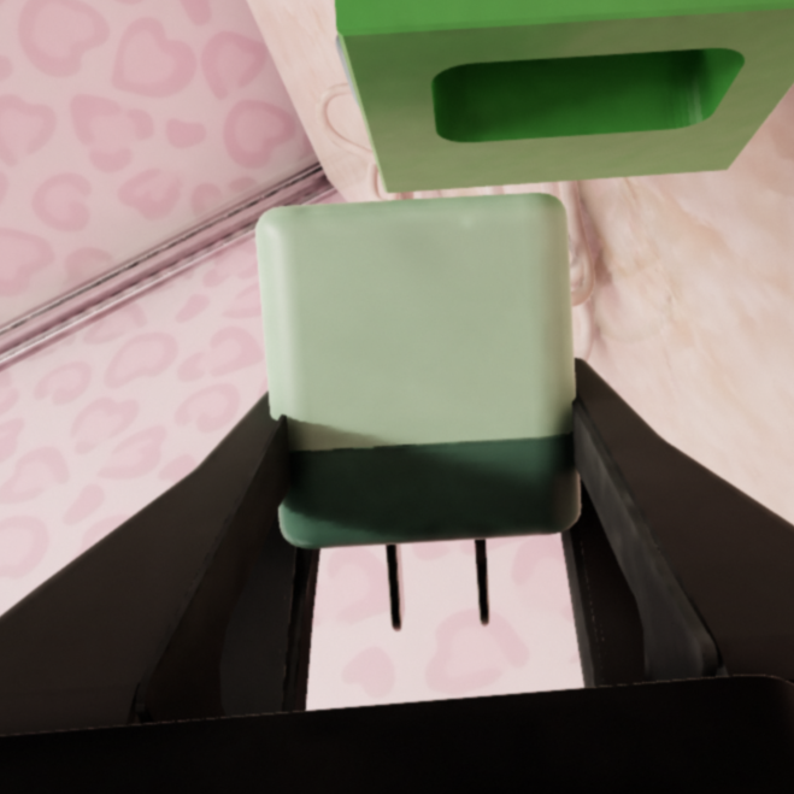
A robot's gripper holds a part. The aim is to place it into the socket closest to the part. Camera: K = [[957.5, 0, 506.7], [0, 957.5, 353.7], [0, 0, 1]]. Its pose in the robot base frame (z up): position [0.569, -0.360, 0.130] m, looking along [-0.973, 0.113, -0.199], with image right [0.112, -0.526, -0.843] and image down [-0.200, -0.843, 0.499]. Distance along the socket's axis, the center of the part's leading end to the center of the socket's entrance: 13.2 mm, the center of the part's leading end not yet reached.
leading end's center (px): (415, 202)
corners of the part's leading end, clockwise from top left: (249, 206), (565, 189), (551, 199), (290, 212)
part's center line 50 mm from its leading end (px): (437, 548)
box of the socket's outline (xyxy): [429, 45, 755, 144]
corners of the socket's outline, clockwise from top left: (429, 65), (755, 45), (704, 127), (437, 144)
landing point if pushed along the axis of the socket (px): (408, 112)
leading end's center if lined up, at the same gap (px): (590, 188)
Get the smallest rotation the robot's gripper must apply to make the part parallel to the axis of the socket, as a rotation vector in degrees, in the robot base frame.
[0, 7, 13]
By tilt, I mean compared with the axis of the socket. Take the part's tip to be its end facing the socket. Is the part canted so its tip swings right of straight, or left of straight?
Right
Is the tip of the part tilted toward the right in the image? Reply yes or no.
yes
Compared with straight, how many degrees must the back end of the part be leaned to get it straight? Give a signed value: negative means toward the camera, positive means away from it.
-15°
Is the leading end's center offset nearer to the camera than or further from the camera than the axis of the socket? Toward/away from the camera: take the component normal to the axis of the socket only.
nearer
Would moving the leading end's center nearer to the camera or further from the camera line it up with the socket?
further
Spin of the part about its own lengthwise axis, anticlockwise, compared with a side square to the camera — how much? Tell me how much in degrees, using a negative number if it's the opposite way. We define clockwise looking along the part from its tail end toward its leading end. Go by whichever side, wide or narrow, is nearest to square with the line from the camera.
4
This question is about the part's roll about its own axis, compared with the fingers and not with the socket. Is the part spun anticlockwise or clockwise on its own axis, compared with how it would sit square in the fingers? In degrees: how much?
anticlockwise, 2°
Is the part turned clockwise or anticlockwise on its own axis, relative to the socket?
anticlockwise
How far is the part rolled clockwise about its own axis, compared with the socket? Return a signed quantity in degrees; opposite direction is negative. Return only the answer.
-2
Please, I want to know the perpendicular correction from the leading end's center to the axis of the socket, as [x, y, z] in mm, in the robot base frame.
[2.7, -11.2, -21.8]
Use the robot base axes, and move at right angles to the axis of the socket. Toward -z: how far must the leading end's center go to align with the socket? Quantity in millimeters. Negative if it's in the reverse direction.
22
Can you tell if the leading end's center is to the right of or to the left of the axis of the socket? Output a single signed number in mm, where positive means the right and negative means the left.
-25
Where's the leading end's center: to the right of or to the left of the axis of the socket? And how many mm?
left, 25 mm
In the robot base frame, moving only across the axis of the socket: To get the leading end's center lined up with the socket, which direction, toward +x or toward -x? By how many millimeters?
+x, 3 mm
